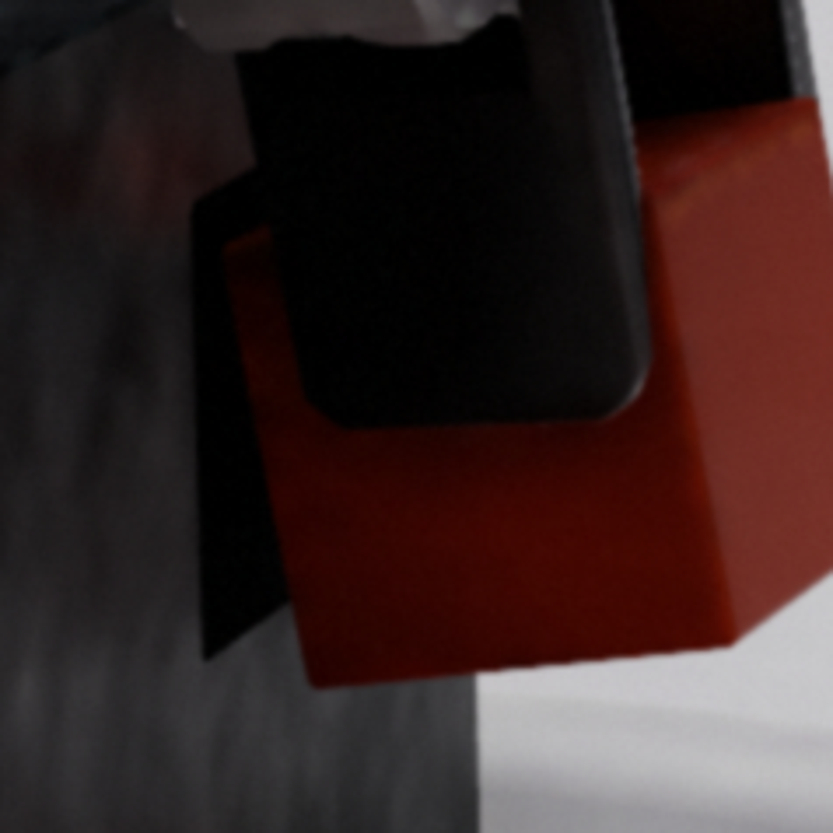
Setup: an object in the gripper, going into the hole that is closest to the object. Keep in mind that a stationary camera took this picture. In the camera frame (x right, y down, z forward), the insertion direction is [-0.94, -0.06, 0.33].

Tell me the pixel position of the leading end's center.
[356, 414]

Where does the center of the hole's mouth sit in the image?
[289, 374]

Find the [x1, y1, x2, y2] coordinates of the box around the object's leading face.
[215, 146, 490, 694]

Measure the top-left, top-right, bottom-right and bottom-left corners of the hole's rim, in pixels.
[189, 204], [374, 95], [383, 534], [201, 665]

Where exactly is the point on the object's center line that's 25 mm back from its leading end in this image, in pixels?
[726, 372]

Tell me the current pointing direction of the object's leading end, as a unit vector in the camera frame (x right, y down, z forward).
[-0.91, 0.12, 0.40]

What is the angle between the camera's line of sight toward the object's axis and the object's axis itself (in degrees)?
64°

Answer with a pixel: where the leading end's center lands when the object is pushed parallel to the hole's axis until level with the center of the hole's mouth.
[280, 407]

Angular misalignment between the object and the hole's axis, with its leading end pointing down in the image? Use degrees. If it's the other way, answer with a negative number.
10

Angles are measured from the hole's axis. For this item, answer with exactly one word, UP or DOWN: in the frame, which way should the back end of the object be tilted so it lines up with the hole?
DOWN

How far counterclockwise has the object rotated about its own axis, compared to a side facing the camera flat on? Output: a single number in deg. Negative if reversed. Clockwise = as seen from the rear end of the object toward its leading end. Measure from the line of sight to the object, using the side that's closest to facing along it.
11

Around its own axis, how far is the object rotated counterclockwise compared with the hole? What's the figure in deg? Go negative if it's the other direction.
-1

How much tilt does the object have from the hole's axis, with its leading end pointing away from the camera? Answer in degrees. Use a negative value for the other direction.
5

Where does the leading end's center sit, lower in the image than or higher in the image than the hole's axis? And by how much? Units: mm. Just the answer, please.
Lower, 2.1 mm

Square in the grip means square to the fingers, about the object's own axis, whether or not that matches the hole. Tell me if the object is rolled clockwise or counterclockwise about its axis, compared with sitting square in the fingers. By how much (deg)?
Clockwise, 9°
